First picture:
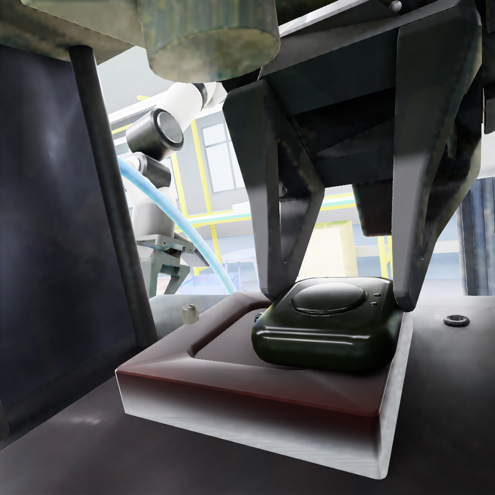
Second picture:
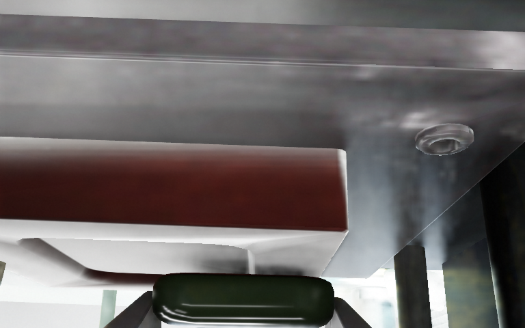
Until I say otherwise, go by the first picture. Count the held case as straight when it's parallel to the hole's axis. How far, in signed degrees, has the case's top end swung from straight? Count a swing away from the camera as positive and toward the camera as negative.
-4°

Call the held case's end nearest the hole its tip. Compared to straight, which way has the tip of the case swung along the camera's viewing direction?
Away from the camera

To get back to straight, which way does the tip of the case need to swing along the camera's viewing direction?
Toward the camera

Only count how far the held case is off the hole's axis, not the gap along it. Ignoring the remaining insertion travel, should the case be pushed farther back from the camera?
Yes.

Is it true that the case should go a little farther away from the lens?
Yes

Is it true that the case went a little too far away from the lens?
No

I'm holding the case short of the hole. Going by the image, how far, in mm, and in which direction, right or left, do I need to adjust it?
18 mm, left

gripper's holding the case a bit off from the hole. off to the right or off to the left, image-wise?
to the right
